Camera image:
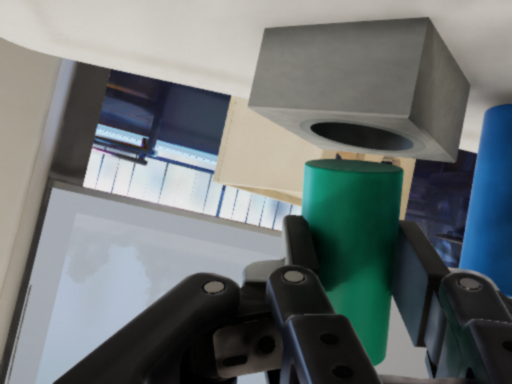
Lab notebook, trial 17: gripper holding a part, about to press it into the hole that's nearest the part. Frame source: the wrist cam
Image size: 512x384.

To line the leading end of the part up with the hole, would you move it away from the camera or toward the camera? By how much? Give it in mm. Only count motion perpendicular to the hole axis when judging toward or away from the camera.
2 mm toward
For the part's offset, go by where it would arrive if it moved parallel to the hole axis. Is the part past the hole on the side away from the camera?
Yes
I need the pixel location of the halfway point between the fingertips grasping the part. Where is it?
(345, 242)
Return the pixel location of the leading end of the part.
(353, 165)
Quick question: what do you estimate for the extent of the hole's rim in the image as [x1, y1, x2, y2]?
[310, 122, 414, 150]
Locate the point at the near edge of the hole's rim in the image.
(363, 125)
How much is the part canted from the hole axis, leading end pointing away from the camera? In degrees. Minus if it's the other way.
-16.2
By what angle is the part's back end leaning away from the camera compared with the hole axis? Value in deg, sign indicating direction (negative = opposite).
+16.2
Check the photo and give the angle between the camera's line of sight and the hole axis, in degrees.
78.0
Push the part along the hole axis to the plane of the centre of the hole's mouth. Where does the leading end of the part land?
(358, 138)
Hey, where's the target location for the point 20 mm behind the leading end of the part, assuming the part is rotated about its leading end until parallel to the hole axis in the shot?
(340, 230)
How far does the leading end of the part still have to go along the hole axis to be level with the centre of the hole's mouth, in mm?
8 mm
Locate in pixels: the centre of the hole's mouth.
(361, 137)
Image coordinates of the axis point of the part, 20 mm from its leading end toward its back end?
(348, 229)
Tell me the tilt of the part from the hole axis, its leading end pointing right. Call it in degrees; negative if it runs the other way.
-6.7
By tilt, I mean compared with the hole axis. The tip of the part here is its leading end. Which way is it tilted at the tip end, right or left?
left
